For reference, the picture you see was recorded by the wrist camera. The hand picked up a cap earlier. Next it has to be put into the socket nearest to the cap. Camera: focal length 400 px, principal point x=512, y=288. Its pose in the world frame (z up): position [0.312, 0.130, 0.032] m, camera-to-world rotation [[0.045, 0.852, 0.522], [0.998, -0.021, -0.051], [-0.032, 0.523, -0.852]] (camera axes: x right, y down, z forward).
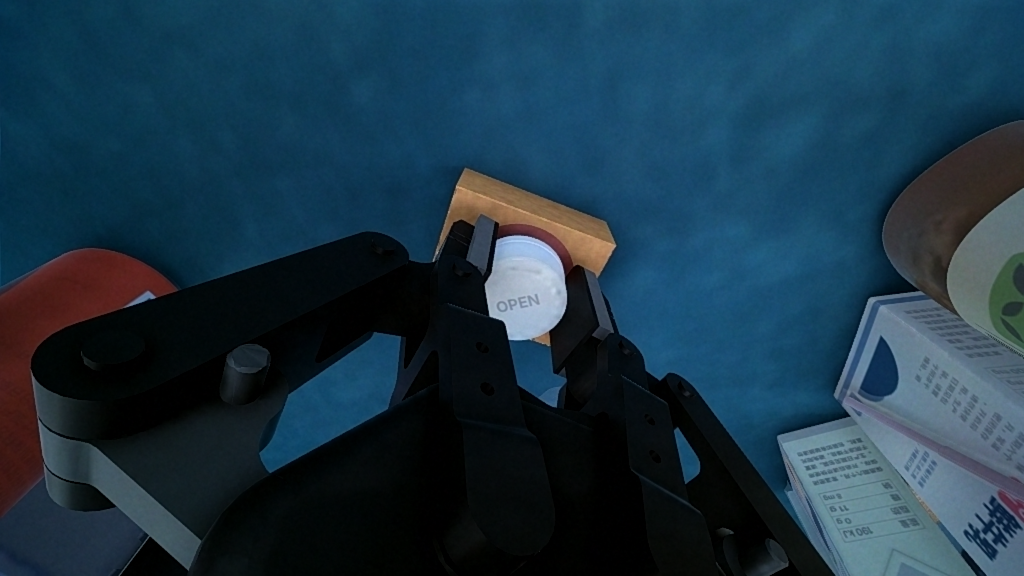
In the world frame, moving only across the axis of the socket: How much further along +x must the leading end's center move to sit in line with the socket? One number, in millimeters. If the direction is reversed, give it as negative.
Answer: 3
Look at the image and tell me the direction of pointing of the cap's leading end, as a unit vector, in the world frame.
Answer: [0.01, -0.01, -1.00]
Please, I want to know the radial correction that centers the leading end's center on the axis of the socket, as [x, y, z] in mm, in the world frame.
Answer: [3.1, -0.4, 0.0]
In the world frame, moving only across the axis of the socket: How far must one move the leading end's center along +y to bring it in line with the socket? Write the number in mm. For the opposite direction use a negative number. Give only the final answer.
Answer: 0
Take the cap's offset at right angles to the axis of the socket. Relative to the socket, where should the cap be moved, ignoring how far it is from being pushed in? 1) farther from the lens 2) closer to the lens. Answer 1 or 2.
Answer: 1
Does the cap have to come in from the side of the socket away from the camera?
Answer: No
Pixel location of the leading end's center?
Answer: x=517, y=277
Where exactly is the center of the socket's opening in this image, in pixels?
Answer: x=517, y=276
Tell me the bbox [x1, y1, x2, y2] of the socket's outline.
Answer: [472, 235, 562, 313]
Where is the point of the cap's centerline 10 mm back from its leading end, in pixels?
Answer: x=517, y=291
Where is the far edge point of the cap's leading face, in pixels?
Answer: x=516, y=315
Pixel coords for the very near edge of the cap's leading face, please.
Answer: x=519, y=235
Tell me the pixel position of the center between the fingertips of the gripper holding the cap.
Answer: x=524, y=272
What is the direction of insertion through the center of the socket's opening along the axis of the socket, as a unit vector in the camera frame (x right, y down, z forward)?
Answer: [0.03, -0.52, 0.85]
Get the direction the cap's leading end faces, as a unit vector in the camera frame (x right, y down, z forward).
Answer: [0.02, -0.52, 0.86]
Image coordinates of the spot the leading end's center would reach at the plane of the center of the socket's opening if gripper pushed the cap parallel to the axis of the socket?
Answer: x=518, y=269
